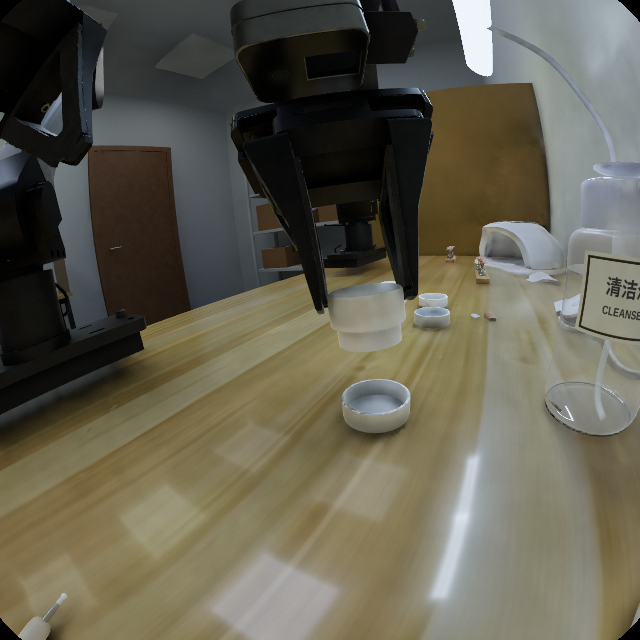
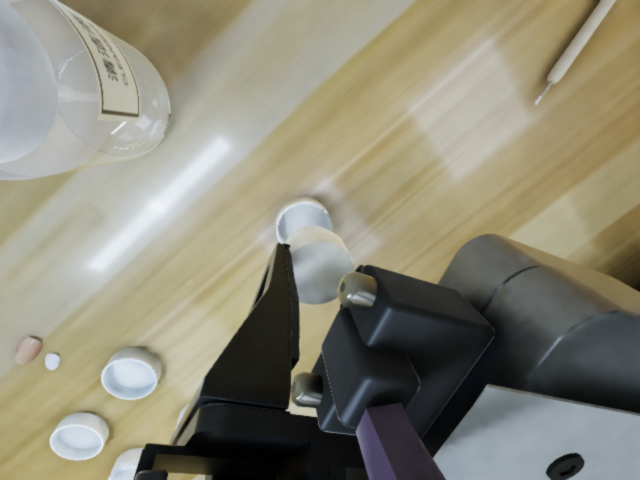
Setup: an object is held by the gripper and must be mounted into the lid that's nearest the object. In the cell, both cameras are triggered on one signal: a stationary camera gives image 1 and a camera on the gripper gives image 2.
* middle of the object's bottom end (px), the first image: x=370, y=340
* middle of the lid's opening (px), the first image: x=376, y=395
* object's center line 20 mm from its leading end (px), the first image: x=365, y=297
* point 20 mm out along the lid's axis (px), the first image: x=374, y=357
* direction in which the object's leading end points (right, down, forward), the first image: [0.15, 0.96, 0.22]
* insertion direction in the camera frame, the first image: [0.10, 0.95, 0.28]
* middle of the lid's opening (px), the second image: x=304, y=229
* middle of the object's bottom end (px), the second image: x=310, y=251
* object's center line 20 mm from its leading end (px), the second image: x=317, y=270
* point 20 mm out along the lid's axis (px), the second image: x=308, y=241
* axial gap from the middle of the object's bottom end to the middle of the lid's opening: 28 mm
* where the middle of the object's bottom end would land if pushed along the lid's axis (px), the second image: x=305, y=233
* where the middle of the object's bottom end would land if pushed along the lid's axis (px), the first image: x=372, y=392
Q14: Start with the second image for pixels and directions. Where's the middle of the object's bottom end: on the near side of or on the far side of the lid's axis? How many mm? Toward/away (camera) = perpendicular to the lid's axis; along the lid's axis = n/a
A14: far side, 3 mm
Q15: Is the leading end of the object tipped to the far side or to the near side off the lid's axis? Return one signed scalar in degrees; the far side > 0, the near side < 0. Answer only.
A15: -5
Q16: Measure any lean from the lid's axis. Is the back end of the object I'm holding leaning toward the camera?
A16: No.
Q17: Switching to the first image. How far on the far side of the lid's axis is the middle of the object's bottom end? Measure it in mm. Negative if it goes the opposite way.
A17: 2
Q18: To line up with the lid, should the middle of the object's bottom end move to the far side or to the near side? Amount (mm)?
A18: near side, 2 mm
